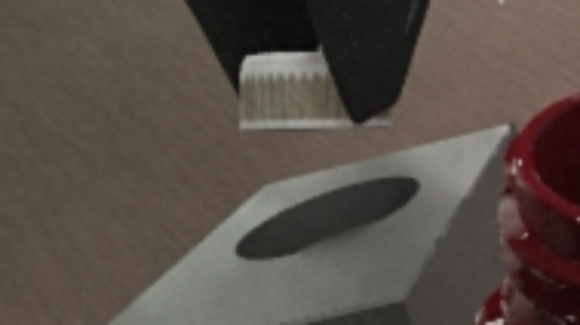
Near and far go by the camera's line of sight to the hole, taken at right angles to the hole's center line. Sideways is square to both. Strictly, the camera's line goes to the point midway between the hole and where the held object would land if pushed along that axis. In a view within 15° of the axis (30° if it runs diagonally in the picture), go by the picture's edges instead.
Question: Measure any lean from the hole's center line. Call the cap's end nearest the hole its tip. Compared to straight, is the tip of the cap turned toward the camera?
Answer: Yes
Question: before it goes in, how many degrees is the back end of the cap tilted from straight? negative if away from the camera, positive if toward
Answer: -12°
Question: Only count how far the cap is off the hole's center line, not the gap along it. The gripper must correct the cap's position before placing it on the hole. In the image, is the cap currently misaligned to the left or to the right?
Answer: To the right
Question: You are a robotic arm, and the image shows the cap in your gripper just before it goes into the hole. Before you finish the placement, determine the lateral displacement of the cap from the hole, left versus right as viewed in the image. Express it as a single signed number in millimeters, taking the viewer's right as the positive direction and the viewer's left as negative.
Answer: +3.9 mm
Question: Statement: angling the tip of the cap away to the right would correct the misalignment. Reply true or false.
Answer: true
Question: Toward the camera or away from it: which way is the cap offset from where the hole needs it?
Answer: Away
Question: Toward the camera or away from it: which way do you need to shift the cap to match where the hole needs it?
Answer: Toward
